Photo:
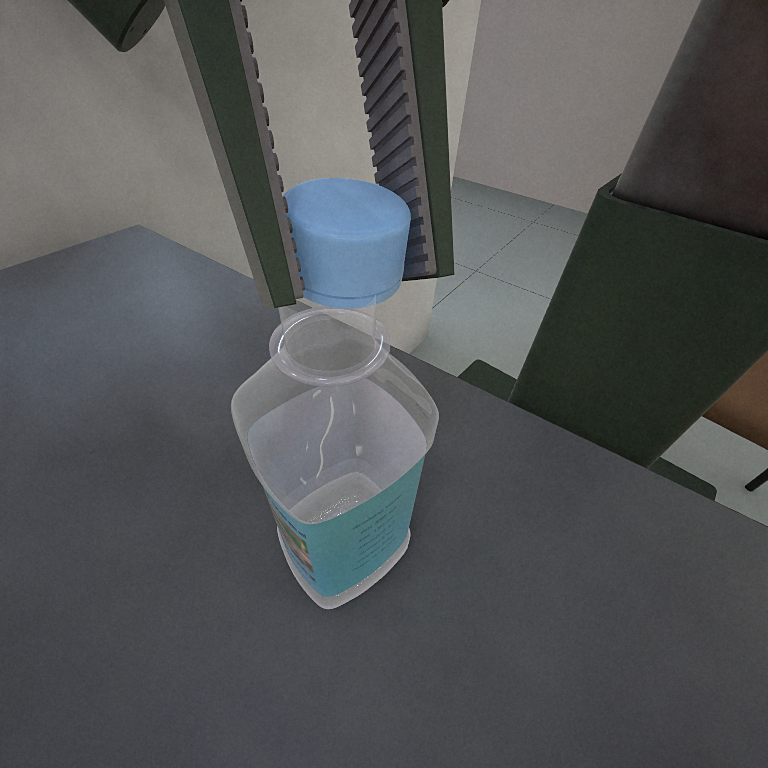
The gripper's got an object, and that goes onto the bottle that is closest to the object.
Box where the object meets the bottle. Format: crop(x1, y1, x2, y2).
crop(210, 100, 500, 390)
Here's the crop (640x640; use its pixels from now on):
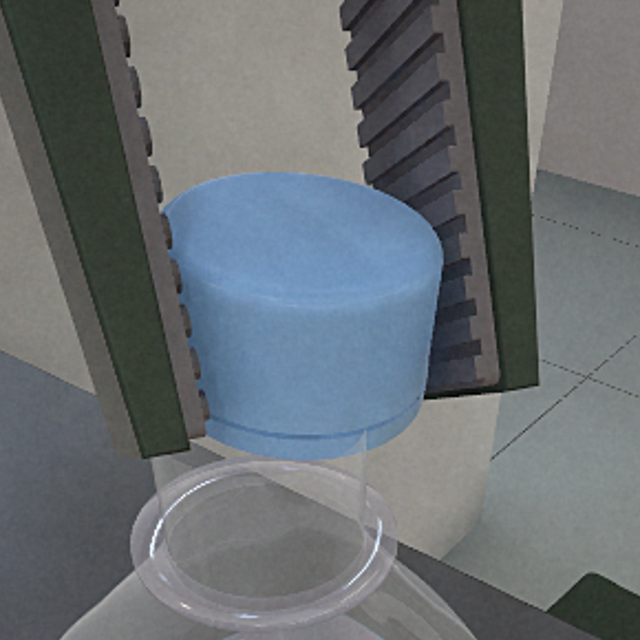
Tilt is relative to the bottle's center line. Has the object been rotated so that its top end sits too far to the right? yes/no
yes
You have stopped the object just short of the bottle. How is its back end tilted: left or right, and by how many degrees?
Right, 3°
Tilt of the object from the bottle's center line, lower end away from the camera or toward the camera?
Away
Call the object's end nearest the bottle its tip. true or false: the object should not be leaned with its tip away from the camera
true
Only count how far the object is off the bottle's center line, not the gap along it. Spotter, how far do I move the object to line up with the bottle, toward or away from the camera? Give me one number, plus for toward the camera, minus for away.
+10.2 mm
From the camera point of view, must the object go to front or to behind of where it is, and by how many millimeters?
To front, 10.2 mm
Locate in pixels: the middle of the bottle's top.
(266, 529)
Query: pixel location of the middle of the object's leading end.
(296, 381)
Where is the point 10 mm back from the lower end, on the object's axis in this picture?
(299, 305)
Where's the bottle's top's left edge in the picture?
(129, 534)
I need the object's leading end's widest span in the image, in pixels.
258
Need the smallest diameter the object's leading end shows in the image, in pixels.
146
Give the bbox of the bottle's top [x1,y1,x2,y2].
[130, 453, 399, 624]
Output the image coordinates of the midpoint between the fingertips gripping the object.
(318, 395)
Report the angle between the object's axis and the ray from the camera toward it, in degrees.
57
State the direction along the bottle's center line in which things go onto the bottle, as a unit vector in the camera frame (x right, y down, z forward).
[-0.05, 0.69, 0.72]
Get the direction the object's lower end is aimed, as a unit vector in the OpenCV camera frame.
[-0.11, 0.65, 0.75]
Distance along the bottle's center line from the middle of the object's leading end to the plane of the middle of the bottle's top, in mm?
14.7 mm
